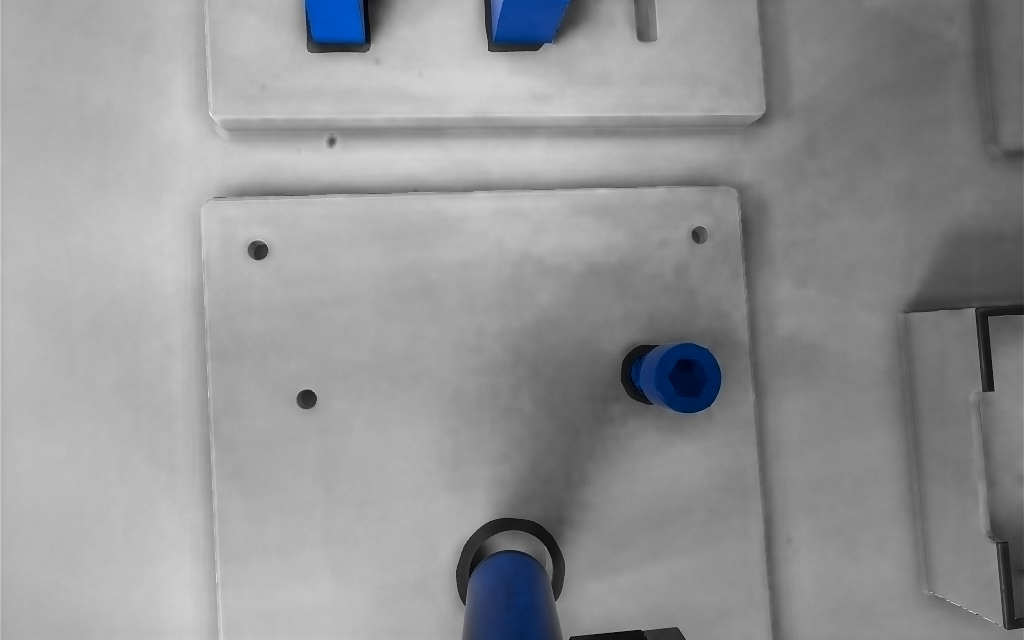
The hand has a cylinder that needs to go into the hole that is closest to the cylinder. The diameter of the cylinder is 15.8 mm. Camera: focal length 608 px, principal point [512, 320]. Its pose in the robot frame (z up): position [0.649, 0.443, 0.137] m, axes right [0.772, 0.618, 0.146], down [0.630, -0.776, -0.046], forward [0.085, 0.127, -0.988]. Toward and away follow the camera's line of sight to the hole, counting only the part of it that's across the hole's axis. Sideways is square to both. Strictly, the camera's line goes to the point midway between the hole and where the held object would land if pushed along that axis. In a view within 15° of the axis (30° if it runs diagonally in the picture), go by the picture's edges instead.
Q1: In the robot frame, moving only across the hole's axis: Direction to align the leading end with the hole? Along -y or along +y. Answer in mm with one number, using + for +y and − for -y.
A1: +1
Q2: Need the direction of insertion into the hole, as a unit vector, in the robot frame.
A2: [0.00, 0.00, -1.00]
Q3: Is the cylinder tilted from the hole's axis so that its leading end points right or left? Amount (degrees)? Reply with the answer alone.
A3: 7° right
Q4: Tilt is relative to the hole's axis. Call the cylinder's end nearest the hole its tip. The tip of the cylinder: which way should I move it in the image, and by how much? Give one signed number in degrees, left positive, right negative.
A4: 7°
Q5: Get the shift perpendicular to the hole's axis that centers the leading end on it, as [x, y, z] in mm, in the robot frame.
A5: [0.9, 1.3, 0.0]
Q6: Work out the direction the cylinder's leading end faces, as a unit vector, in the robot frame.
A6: [0.09, 0.09, -0.99]
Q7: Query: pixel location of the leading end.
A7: [509, 591]
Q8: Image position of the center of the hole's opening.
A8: [511, 573]
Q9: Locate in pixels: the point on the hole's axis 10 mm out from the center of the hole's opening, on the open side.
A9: [519, 593]
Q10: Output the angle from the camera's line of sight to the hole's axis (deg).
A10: 22
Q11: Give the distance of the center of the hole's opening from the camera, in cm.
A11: 13.1 cm
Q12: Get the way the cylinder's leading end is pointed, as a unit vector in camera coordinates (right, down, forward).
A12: [-0.03, 0.03, 1.00]
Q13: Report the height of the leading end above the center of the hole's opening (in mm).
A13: 7
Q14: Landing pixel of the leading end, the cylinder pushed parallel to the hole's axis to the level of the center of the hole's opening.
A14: [504, 576]
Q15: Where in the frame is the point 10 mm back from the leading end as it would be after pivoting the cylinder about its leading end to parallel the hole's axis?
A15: [517, 614]
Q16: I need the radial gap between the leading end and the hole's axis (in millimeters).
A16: 2
